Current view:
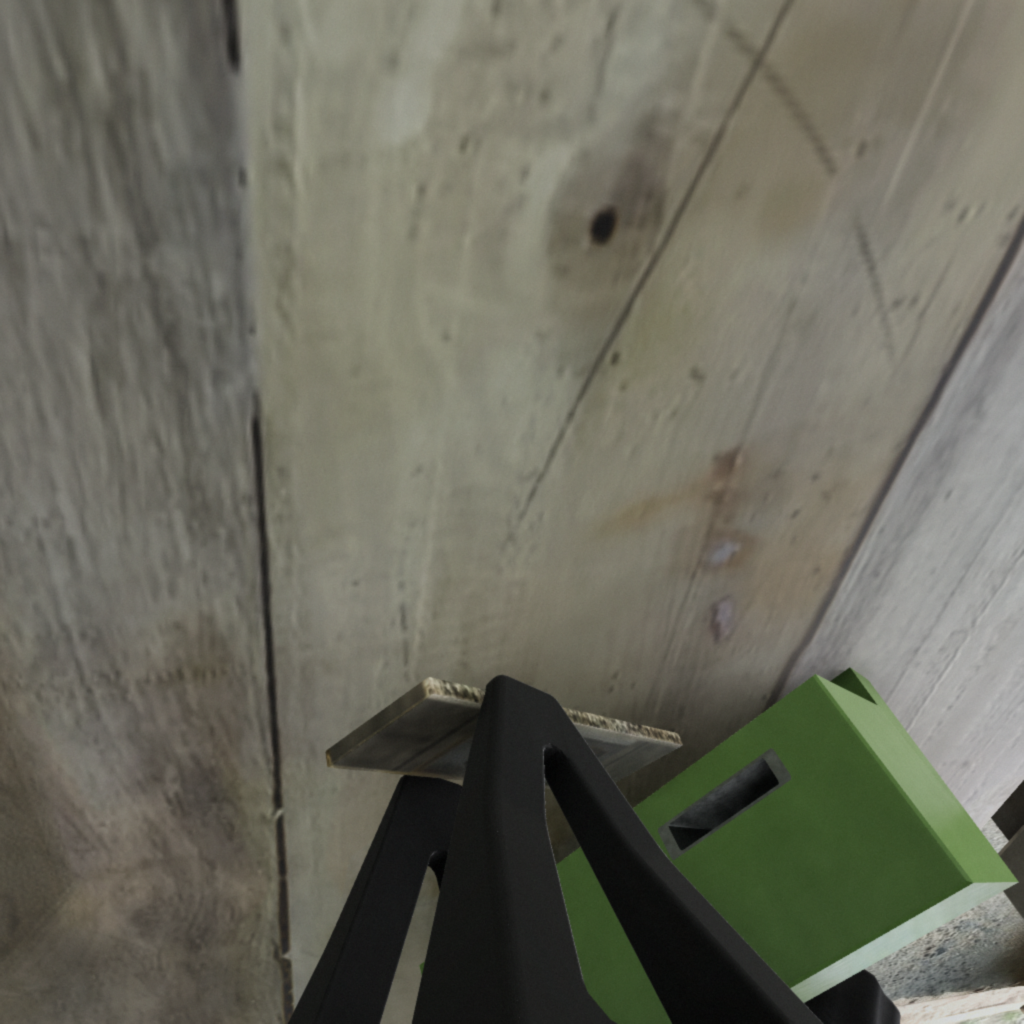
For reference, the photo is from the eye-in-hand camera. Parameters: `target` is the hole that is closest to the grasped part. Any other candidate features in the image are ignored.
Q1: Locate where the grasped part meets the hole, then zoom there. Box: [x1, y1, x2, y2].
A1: [280, 454, 850, 1024]
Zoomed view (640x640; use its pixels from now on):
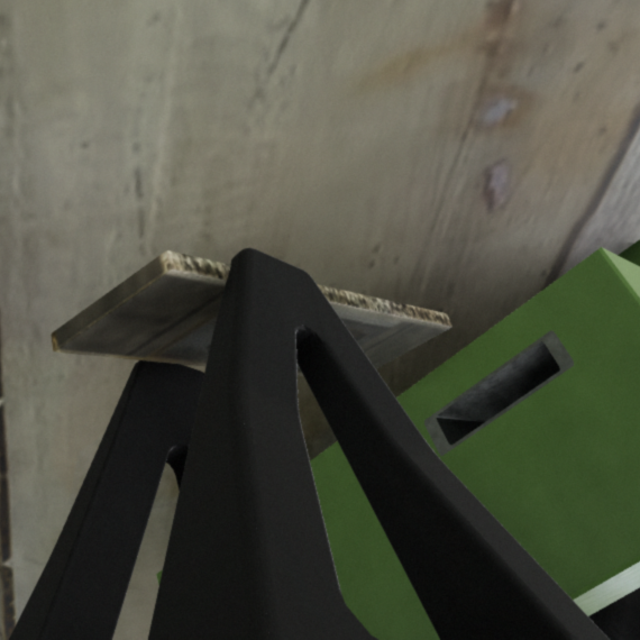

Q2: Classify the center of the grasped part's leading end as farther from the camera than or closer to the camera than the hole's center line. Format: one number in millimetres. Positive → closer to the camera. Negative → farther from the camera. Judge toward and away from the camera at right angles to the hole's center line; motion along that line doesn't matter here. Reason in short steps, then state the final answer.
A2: Leading end at [399, 348], hole at [495, 394]
Gap along the axis ≈ 16.0 mm
Pushed straight in, it lands at [437, 355]
Its miss has a component of 61.5 px farther from the camera
Scale that way ≈ 4.14 px/mm
Offset = 61.5 / 4.14 = 14.9 mm
Final answer: -14.9

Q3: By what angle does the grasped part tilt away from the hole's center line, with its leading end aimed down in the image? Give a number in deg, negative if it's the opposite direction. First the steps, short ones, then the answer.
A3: Leading end at [399, 348]
50 mm back along its center line: [249, 324]
If it were straight, that would be at [246, 317]
The difference has a component of 6.4 px down in the image
At about 5.99 px/mm, that's 6.4 / 5.99 = 1.1 mm
Its rear end leans asin(1.1 / 50) = 1° that way, so its leading end points up in the image
Final answer: -1

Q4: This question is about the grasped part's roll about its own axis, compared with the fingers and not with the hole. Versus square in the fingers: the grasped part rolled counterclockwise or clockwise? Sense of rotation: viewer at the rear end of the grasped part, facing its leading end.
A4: Clockwise

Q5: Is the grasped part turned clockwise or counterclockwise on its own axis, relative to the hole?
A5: Clockwise

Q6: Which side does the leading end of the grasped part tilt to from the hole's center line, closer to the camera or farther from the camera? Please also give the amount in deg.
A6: Farther, 1°

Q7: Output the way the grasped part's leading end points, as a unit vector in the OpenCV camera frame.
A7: [0.64, 0.32, 0.70]

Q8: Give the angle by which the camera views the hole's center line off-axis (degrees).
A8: 26°

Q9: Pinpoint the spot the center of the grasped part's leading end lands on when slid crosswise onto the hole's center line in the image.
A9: [459, 388]

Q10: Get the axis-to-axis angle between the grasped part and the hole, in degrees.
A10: 2°

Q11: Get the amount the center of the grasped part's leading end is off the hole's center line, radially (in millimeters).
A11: 16.0 mm
